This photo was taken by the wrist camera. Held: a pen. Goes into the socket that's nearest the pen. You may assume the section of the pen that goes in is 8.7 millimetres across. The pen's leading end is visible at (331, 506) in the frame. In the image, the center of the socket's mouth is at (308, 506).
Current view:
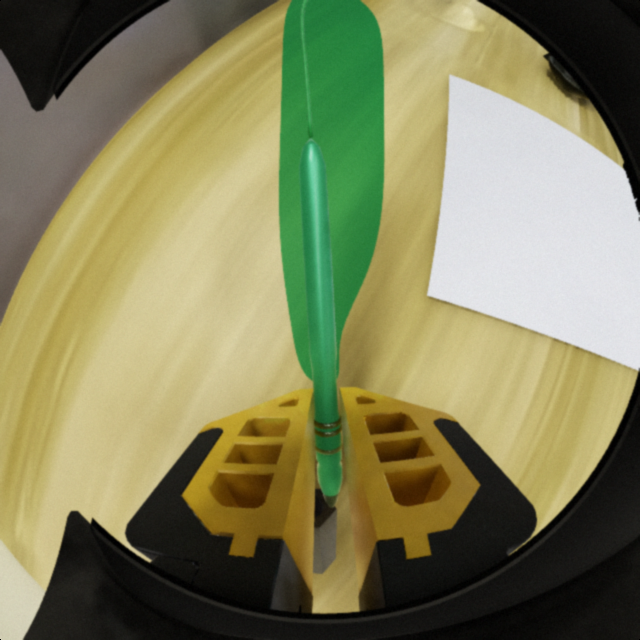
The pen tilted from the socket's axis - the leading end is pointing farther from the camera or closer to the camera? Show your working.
If it were straight, the pen would be seen about 34° from end-on
It's seen about 44° from end-on
Its tail end leans 44 - 34 = 10° farther from the camera, so its leading end points closer to the camera
Final answer: closer
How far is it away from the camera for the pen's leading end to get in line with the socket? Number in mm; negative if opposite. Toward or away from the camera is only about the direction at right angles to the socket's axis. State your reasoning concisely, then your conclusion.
Leading end at (331, 506), socket at (308, 506)
Gap along the axis ≈ 3.2 mm
Pushed straight in, it lands at (331, 510)
Its miss has a component of 5.3 px closer to the camera
Scale that way ≈ 2.01 px/mm
Offset = 5.3 / 2.01 = 2.6 mm
Final answer: 2.6
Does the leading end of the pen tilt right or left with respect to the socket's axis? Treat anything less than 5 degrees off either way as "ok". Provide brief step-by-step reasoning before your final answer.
Leading end at (331, 506)
50 mm back along its center line: (325, 391)
If it were straight, that would be at (331, 406)
The difference has a component of 4.0 px left
At about 3.42 px/mm, that's 4.0 / 3.42 = 1.2 mm
Its tail end leans asin(1.2 / 50) = 1° that way, so its leading end points right
Final answer: ok
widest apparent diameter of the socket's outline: 31 px
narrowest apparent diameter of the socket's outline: 24 px
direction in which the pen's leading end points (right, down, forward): [0.06, 0.98, 0.21]
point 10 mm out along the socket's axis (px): (306, 492)
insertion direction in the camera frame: [0.03, 0.93, 0.37]
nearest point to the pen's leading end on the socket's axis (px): (307, 502)
